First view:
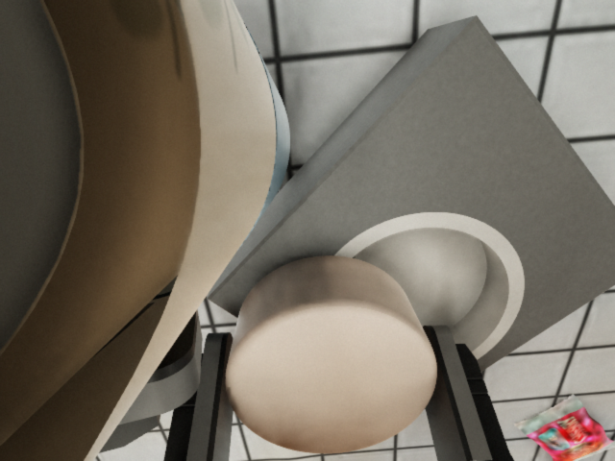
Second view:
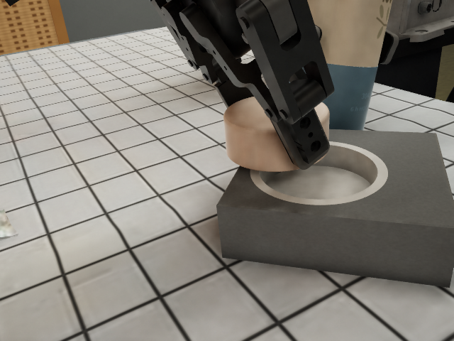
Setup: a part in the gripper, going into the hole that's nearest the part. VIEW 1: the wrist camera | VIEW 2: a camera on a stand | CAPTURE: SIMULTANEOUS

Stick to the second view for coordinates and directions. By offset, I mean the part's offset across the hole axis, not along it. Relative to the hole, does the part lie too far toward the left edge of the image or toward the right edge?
It lies too far toward the left edge.
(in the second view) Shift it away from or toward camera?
Toward
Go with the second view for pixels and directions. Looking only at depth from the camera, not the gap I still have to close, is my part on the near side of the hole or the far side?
It's on the far side.
